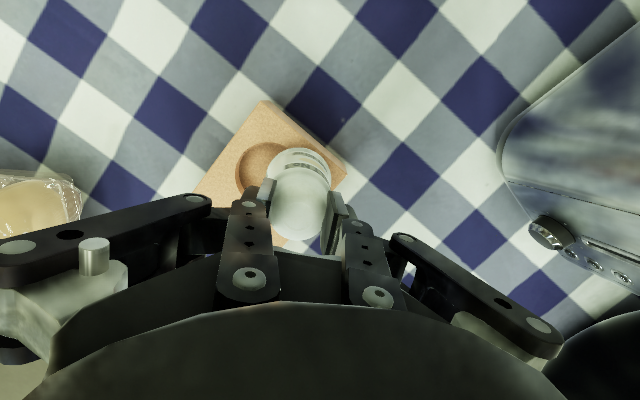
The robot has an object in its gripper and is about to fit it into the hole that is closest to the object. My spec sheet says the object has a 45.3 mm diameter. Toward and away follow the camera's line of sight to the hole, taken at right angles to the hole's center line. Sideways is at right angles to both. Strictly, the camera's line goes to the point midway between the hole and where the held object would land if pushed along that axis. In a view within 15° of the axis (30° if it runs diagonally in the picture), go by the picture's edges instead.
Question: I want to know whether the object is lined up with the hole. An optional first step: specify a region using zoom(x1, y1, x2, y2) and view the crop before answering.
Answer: zoom(200, 60, 410, 270)
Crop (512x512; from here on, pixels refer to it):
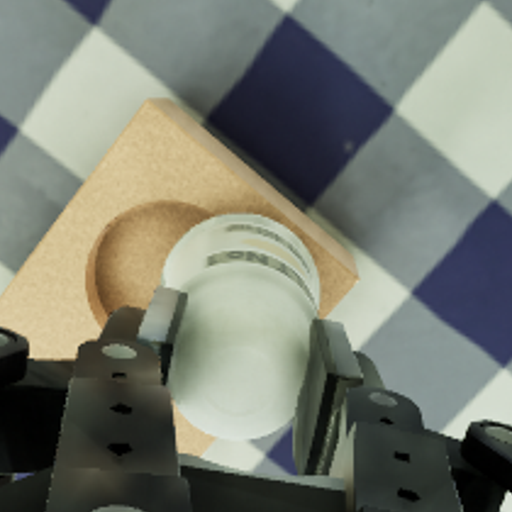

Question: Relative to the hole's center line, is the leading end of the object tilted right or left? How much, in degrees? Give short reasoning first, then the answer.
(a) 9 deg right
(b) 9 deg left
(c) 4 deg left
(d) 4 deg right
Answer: Leading end at (240, 291)
50 mm back along its center line: (239, 347)
If it were straight, that would be at (222, 348)
The difference has a component of 14.7 px right
At about 4.5 px/mm, that's 14.7 / 4.5 = 3.3 mm
Its rear end leans asin(3.3 / 50) = 4° that way, so its leading end points left
=> c

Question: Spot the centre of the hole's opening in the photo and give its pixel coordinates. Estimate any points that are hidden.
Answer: (171, 287)

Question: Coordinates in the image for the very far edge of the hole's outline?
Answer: (135, 358)

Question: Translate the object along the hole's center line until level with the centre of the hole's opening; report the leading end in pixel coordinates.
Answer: (241, 289)

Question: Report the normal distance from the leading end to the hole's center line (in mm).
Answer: 20.4 mm
